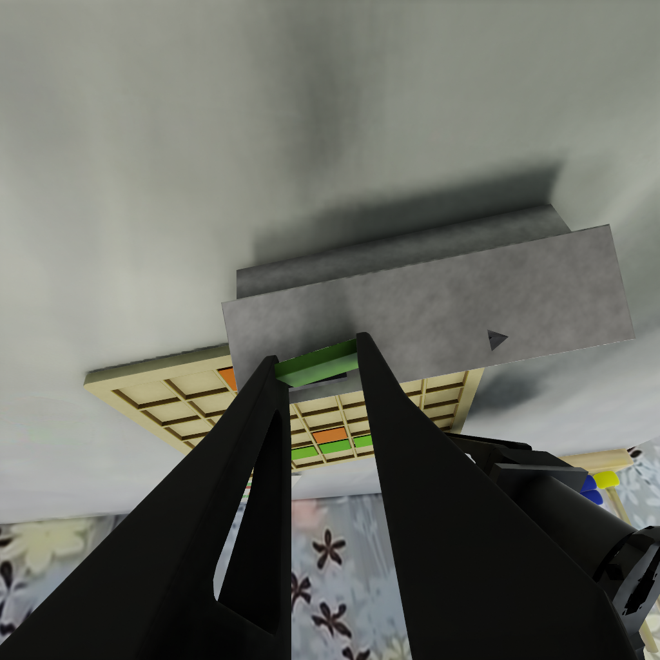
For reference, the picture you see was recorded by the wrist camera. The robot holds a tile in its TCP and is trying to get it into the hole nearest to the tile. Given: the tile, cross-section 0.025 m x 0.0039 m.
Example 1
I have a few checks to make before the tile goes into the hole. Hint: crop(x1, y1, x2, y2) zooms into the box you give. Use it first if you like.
crop(210, 210, 460, 460)
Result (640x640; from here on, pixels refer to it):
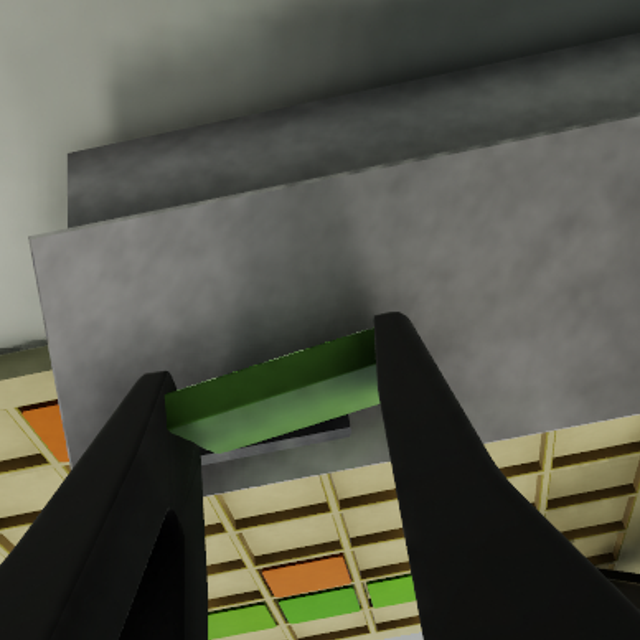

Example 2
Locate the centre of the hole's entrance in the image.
(234, 425)

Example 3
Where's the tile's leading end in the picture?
(305, 411)

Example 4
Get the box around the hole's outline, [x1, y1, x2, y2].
[118, 372, 352, 479]

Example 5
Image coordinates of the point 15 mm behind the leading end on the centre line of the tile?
(286, 393)

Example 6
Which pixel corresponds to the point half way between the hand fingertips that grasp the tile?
(281, 380)

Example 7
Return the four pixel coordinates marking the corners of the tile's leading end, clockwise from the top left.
(209, 426), (394, 367), (403, 396), (217, 455)

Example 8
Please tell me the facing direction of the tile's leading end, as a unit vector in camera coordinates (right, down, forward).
[0.14, 0.24, 0.96]

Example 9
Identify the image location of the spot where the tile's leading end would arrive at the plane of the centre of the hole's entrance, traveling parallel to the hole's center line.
(306, 410)

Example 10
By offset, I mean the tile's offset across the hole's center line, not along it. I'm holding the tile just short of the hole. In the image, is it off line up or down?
up

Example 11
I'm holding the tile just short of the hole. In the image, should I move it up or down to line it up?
down

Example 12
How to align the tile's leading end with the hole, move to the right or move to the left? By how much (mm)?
9.4 mm left

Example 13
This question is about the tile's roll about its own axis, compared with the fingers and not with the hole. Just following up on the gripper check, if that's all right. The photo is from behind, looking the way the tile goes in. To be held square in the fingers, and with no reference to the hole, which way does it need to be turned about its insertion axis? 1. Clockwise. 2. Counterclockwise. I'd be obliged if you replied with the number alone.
1

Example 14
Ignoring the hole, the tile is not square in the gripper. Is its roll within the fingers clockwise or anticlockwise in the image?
Anticlockwise

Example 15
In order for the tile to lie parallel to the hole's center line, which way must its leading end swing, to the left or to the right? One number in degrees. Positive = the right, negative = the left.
-5

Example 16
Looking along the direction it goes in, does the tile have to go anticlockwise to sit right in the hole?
No

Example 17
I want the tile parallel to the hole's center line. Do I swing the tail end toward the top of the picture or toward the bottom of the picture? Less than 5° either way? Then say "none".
down

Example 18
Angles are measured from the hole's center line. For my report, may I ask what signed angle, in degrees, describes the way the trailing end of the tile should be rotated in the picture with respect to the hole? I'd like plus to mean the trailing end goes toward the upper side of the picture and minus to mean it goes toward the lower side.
-12°
